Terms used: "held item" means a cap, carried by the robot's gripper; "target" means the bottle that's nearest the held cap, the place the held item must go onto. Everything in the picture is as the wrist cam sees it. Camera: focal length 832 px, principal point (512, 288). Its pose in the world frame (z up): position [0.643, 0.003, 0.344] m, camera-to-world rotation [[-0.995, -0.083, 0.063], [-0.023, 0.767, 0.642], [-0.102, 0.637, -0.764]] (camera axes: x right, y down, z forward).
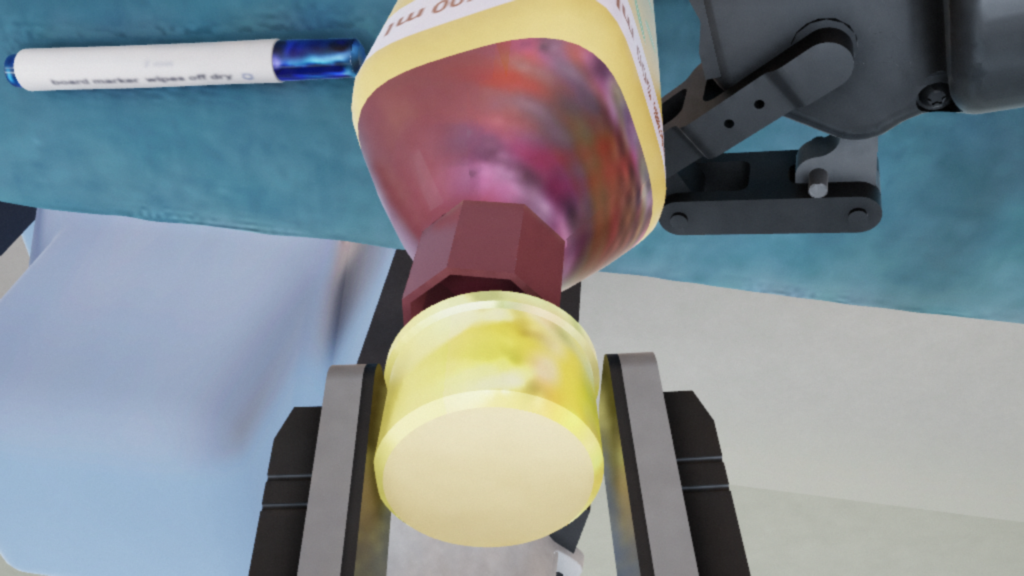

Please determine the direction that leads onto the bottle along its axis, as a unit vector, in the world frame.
[0.00, 0.00, -1.00]
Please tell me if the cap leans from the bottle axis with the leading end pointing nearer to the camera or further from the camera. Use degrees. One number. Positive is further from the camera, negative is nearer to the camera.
+7
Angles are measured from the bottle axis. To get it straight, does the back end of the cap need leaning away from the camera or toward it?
Away from the camera
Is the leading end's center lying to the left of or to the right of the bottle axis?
Right
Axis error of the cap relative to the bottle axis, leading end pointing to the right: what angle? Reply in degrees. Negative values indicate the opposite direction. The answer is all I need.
-6
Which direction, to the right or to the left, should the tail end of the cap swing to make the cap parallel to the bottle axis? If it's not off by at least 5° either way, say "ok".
Left
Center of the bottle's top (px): (480, 330)
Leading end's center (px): (492, 373)
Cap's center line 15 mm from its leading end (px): (492, 442)
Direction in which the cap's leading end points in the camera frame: [-0.02, -0.56, 0.83]
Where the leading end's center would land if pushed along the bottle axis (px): (499, 331)
